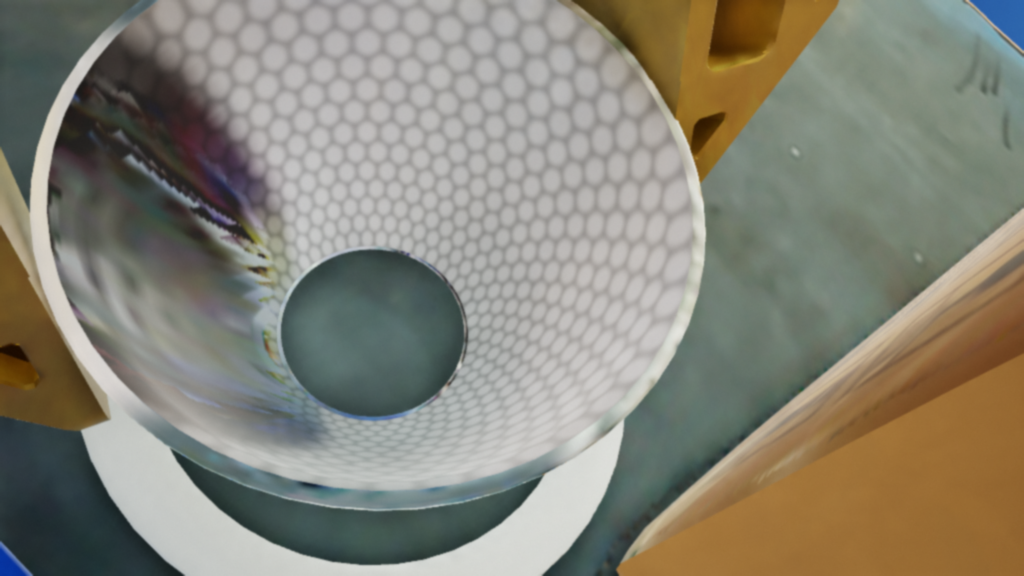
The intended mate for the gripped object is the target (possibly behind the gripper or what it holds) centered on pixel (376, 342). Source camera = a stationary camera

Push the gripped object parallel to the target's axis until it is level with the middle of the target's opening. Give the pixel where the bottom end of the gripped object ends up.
(369, 339)
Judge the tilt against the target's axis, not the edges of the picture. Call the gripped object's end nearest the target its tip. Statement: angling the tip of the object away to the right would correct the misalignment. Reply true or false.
false
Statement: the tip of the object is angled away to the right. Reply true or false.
true
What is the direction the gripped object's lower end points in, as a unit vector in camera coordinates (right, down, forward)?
[-0.18, 0.43, 0.88]
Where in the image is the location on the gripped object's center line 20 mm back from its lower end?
(380, 273)
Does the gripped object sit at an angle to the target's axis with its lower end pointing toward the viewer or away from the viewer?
away
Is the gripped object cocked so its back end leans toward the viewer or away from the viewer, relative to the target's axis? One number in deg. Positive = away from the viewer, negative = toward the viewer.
-7
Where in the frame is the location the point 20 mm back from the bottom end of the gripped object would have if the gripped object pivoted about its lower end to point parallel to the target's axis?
(401, 266)
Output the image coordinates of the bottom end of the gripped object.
(374, 329)
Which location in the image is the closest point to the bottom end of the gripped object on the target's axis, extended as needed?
(381, 332)
